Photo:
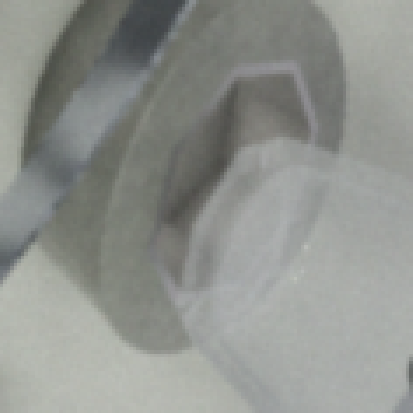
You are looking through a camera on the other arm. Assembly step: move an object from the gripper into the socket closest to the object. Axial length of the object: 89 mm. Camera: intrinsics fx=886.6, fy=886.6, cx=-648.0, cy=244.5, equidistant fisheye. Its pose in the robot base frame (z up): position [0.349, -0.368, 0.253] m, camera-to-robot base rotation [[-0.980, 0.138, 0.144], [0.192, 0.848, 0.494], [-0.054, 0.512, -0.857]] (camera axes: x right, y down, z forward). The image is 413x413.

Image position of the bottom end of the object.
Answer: (241, 243)
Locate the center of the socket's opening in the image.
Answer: (240, 187)
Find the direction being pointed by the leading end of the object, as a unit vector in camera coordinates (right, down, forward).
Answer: [-0.03, -0.41, 0.91]
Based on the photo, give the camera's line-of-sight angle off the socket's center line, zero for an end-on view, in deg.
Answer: 58°
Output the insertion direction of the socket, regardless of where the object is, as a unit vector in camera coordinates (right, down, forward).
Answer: [0.05, -0.51, 0.86]
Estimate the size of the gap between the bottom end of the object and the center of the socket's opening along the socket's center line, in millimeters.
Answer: 16.9 mm
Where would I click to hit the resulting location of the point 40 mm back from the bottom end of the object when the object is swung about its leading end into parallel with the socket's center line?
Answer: (327, 323)
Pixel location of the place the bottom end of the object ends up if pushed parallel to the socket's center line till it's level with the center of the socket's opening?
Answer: (207, 214)
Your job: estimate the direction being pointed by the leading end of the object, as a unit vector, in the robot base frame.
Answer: [0.10, 0.09, -0.99]
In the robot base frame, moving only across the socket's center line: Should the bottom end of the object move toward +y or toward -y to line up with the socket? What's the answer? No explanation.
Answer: -y
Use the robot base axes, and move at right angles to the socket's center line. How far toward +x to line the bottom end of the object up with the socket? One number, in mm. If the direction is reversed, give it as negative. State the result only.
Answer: -14.3
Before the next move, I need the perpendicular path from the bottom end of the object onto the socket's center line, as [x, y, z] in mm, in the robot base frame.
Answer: [-14.3, -7.3, 0.0]
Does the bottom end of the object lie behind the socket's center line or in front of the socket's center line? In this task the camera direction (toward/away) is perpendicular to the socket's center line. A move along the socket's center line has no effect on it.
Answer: In front
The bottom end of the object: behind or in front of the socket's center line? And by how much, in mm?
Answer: In front, 9.2 mm
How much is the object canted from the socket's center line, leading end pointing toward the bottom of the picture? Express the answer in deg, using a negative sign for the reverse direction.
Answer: 7
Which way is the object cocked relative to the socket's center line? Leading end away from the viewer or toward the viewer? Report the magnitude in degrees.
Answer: Toward, 3°
